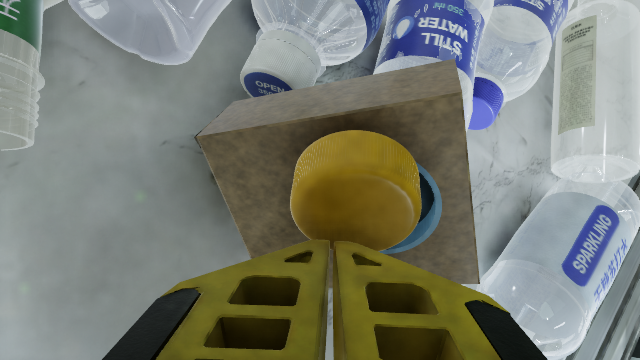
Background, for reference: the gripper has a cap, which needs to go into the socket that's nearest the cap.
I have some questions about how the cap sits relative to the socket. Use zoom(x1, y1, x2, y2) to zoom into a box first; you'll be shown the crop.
zoom(190, 0, 520, 330)
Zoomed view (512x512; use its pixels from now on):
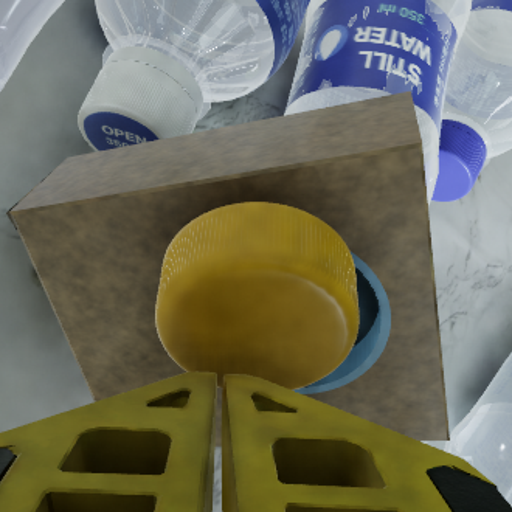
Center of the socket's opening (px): (288, 319)
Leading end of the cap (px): (257, 279)
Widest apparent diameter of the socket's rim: 181 px
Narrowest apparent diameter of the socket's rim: 145 px
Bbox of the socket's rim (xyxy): [200, 241, 380, 387]
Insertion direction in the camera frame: [0.21, -0.53, 0.82]
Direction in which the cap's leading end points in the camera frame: [0.09, -0.67, 0.74]
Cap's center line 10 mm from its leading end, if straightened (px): (247, 316)
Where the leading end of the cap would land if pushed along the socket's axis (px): (265, 248)
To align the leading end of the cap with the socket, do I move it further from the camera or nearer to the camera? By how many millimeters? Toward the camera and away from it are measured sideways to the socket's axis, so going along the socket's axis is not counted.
14 mm further
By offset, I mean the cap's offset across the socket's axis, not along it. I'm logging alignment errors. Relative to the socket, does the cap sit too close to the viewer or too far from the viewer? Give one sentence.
It sits too close to the viewer.
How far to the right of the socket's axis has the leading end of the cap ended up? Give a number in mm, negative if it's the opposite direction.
-6
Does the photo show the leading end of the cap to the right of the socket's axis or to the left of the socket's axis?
Left
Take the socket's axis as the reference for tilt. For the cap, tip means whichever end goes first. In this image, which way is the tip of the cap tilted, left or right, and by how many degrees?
Left, 8.0 degrees
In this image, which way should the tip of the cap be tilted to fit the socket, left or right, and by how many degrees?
Right, 8.0 degrees
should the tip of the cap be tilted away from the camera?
yes
